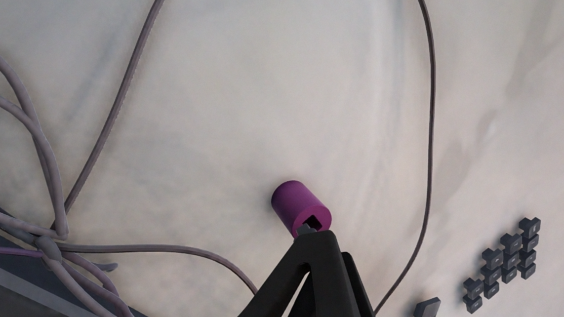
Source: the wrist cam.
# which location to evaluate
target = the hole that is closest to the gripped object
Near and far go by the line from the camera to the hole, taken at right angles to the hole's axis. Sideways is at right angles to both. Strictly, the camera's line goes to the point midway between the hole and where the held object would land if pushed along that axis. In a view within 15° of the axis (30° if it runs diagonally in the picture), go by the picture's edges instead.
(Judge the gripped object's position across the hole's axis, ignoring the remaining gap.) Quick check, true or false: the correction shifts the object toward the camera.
False

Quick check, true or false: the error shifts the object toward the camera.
True

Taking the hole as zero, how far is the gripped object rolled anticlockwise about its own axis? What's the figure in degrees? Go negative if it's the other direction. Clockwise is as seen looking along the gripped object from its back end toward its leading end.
1

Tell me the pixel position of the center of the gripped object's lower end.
[305, 231]

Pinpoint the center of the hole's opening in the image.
[312, 225]

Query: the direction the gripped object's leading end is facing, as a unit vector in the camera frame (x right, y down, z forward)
[-0.31, -0.49, 0.81]

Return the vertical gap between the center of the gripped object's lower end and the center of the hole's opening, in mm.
4.9 mm

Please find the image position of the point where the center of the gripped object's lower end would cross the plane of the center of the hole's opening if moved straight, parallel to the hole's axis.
[300, 225]
